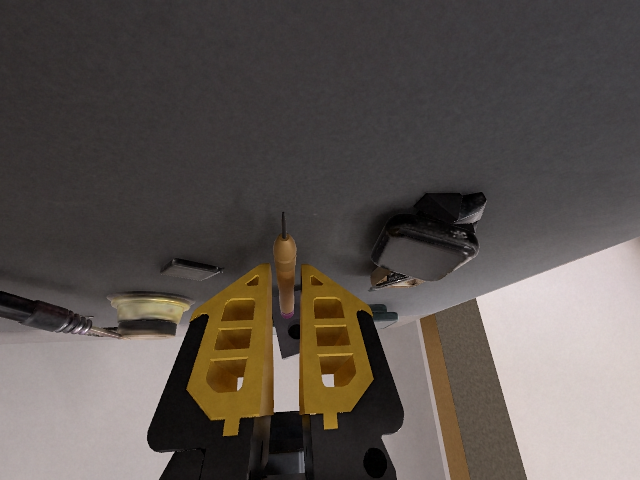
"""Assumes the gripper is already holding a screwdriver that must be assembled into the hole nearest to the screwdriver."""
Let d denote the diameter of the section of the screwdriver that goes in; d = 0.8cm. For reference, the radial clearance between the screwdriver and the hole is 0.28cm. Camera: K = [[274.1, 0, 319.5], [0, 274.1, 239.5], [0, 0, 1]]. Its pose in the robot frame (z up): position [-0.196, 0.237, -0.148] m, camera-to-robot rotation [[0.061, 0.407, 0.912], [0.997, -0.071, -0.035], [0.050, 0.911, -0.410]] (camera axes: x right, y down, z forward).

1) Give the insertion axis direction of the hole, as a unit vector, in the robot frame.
[0.99, -0.16, 0.00]

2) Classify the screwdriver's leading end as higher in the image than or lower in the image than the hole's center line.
Higher

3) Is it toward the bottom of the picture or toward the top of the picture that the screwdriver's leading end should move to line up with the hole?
Down

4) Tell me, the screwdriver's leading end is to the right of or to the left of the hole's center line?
Left

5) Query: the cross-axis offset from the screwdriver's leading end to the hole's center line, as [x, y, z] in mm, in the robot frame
[1.0, 6.5, 6.5]

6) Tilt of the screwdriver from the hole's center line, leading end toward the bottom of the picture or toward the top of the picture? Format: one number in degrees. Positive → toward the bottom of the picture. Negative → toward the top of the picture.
+9

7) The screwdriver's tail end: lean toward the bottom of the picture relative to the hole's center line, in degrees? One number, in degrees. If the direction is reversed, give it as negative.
-9

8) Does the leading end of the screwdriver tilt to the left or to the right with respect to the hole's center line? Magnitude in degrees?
0°

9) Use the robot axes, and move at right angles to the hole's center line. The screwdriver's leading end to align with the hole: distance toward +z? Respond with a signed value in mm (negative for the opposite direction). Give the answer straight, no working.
+6.5
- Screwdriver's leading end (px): (287, 312)
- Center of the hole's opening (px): (297, 329)
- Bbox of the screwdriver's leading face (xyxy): [280, 306, 293, 318]
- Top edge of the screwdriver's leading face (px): (287, 306)
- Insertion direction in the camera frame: [-0.10, 0.41, 0.91]
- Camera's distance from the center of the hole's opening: 20.1 cm
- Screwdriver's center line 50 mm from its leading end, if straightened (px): (285, 292)
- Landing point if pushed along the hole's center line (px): (287, 319)
